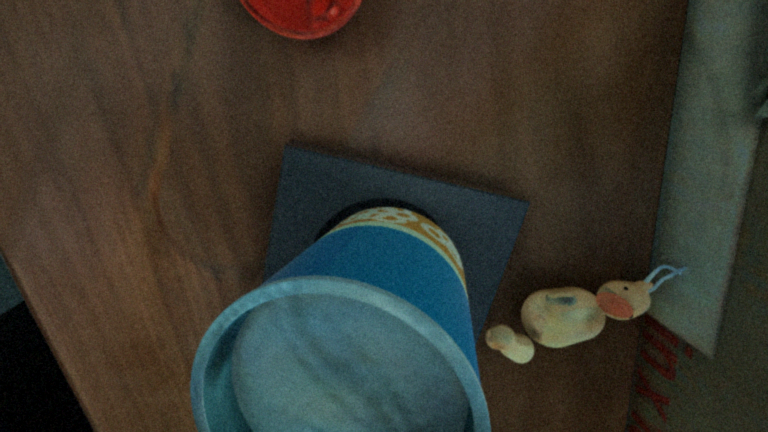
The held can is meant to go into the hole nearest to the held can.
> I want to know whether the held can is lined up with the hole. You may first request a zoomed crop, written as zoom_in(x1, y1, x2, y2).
zoom_in(240, 42, 630, 432)
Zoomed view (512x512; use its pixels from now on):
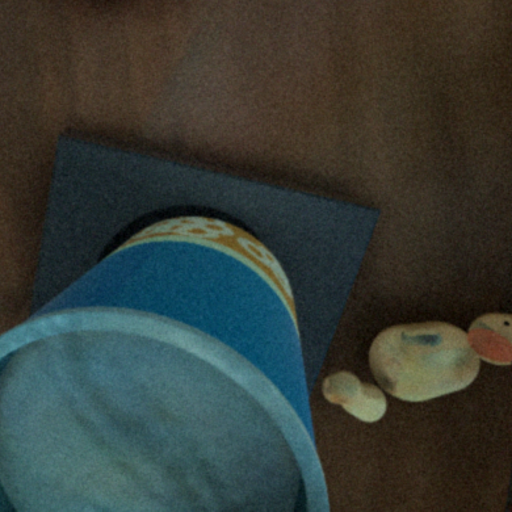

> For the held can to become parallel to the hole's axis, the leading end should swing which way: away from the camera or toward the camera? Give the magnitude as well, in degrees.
toward, 9°

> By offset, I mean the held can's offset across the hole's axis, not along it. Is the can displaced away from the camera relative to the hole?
Yes

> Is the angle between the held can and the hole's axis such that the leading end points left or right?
right

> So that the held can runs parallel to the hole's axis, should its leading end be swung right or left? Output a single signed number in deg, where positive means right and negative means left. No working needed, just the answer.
-14

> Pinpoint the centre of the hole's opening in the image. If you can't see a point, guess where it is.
(185, 295)

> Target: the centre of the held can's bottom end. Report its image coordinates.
(194, 312)

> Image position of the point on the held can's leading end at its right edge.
(293, 299)

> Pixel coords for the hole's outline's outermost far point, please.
(202, 372)

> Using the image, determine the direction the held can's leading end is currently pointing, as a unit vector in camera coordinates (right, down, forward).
[0.17, -0.21, 0.96]

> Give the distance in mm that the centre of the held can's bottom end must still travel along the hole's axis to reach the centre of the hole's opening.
9.8 mm

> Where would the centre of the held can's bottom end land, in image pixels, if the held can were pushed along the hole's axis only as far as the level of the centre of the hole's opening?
(191, 298)

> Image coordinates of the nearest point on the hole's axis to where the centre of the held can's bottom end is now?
(187, 308)
